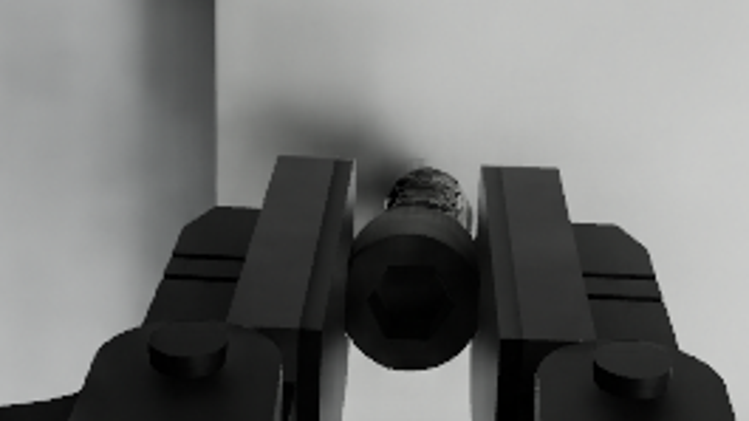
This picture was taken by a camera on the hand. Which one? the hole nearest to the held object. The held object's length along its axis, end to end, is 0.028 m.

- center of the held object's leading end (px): (427, 205)
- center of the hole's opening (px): (427, 218)
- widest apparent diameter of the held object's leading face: 80 px
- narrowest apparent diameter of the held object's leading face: 76 px
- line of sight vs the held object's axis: 17 degrees
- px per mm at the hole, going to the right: 9.9
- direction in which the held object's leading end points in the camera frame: [0.06, -0.13, 0.99]
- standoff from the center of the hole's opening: 1.1 mm
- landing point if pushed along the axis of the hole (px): (428, 200)
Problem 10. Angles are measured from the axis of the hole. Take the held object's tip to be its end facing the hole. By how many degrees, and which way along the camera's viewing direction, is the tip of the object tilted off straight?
12° away from the camera
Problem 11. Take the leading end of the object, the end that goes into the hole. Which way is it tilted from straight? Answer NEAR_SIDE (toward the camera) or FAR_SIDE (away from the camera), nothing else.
FAR_SIDE
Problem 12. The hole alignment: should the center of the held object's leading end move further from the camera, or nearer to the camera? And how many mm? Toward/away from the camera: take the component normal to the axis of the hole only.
further, 2.0 mm
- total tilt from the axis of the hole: 12 degrees
